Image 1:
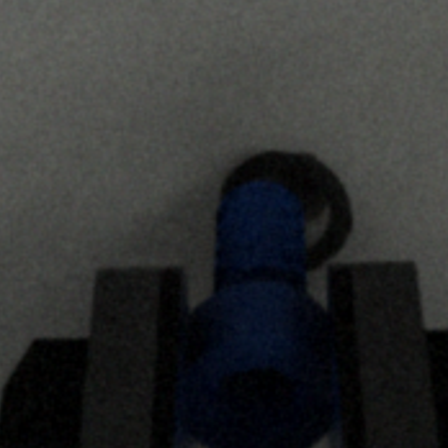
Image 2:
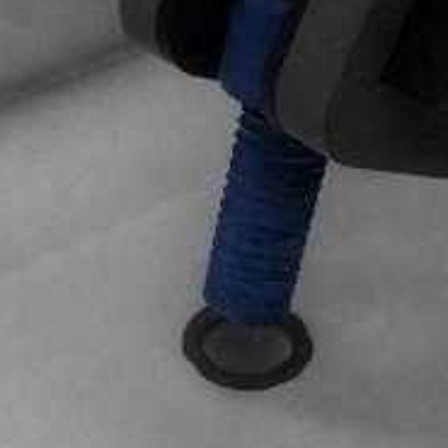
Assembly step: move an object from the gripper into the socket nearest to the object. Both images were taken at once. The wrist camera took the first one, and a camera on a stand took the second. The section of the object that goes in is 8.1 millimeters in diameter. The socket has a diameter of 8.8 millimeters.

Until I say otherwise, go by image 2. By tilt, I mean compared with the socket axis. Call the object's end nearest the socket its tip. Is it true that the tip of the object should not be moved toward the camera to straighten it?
Yes
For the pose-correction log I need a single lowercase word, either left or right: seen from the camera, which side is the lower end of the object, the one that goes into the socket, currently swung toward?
left
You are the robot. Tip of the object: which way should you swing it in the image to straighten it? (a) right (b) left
a
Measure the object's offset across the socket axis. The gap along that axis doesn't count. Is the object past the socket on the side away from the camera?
No
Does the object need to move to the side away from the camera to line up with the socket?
Yes
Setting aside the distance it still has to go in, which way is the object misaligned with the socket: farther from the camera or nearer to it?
Nearer
